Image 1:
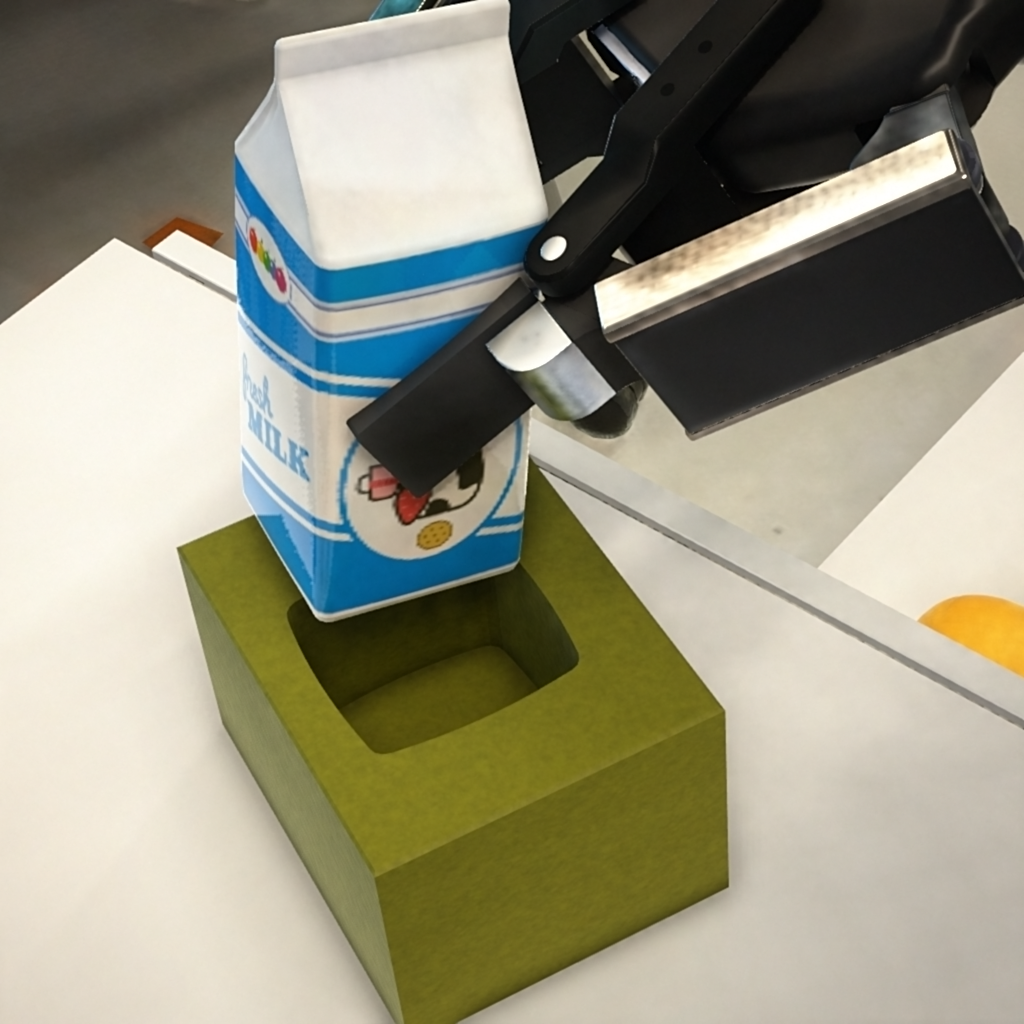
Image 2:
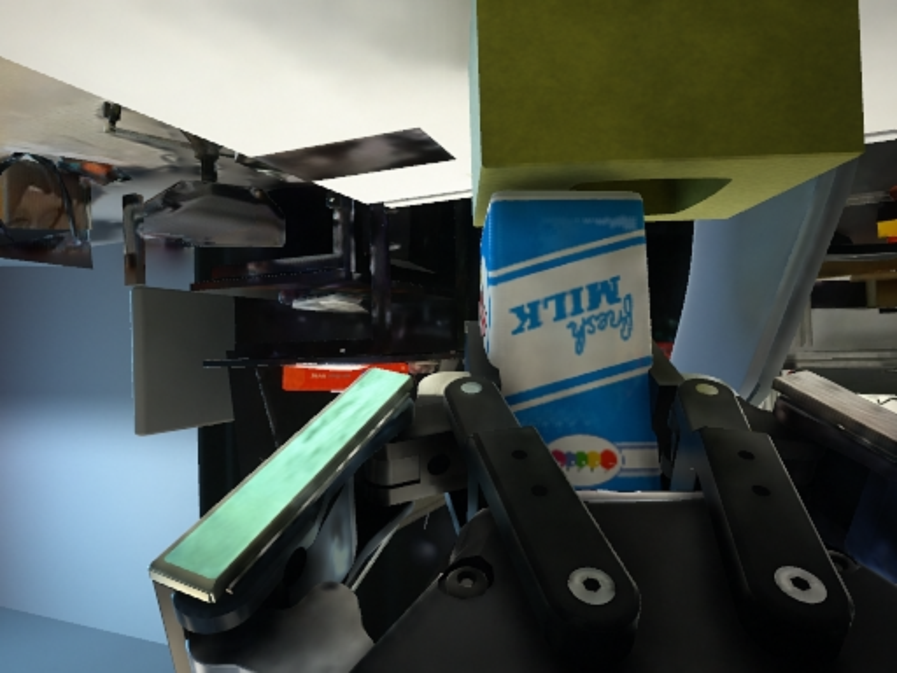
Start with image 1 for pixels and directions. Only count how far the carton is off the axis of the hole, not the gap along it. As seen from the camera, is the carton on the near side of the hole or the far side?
far
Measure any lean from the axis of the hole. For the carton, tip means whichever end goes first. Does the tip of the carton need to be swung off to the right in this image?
Yes.
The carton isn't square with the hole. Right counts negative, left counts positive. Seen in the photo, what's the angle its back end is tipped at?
-8°
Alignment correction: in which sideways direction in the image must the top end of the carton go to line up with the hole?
Left
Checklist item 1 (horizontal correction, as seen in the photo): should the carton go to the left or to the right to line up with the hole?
Right
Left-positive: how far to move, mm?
-6.1 mm
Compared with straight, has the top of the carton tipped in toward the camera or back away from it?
It has tipped 4 degrees back away from the camera.
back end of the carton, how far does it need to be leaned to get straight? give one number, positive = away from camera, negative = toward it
-4°
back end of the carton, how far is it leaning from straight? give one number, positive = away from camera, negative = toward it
+4°
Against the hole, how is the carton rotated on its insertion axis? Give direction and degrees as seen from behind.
Clockwise 2°
